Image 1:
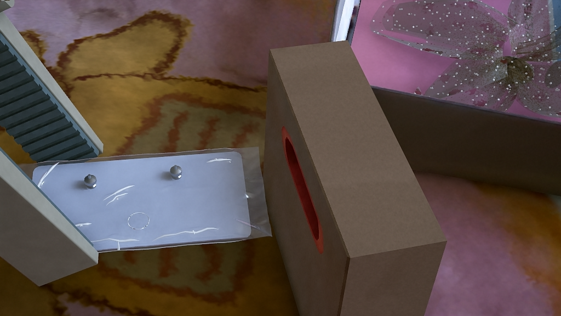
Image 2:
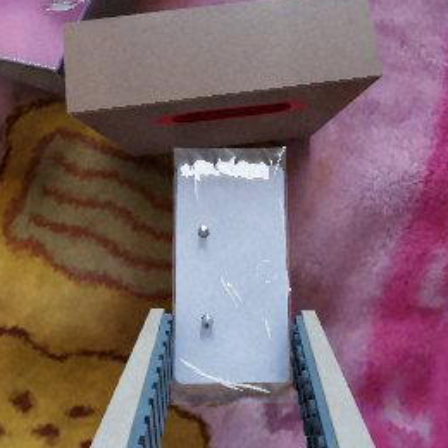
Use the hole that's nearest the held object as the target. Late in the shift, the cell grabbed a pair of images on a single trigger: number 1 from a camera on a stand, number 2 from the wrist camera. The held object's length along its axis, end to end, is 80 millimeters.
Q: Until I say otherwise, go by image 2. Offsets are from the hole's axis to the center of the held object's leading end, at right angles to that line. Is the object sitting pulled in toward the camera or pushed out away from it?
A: Pushed out away from the camera, 1.7 mm.
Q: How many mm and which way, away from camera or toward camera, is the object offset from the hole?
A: 1.7 mm away from the camera.
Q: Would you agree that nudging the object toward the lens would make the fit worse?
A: No
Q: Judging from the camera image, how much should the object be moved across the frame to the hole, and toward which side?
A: 2.2 mm toward the right
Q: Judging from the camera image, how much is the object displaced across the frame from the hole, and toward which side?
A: 2.2 mm toward the left
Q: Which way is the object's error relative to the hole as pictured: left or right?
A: Left
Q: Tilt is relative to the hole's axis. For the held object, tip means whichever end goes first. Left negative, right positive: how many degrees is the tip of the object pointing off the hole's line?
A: 7°
